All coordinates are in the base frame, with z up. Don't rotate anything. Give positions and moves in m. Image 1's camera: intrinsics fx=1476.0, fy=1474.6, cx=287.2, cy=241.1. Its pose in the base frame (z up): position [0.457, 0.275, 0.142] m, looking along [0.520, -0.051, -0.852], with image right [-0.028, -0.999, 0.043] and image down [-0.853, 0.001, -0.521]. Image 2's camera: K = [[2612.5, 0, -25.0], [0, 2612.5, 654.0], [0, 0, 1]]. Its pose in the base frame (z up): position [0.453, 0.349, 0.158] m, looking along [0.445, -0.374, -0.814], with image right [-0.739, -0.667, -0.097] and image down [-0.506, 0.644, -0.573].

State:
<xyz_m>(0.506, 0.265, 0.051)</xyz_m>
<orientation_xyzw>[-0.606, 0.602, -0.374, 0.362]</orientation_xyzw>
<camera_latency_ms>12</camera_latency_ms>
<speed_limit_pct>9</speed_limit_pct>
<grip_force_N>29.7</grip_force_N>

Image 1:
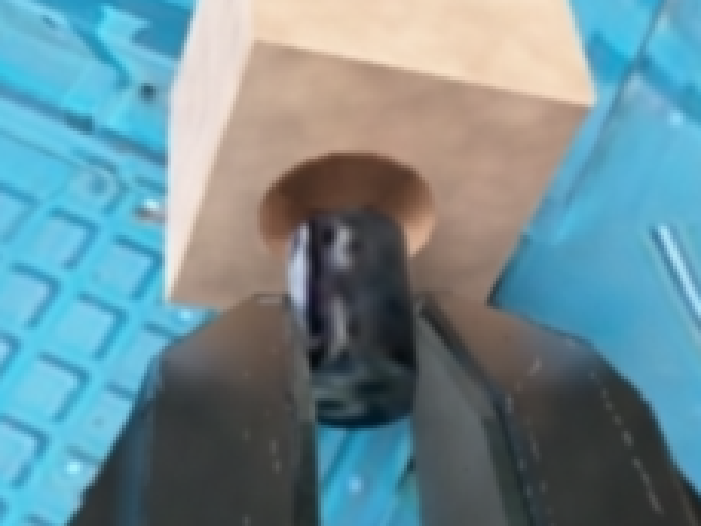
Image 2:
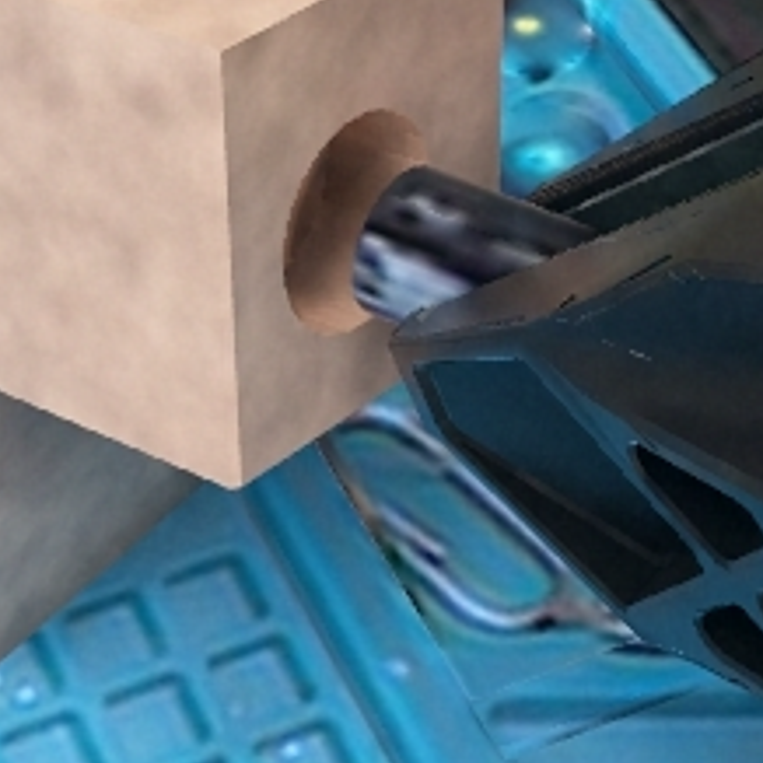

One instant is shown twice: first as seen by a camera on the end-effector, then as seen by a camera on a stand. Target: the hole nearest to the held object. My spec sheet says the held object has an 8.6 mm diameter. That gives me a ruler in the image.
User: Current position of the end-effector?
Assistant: (0.506, 0.265, 0.051)
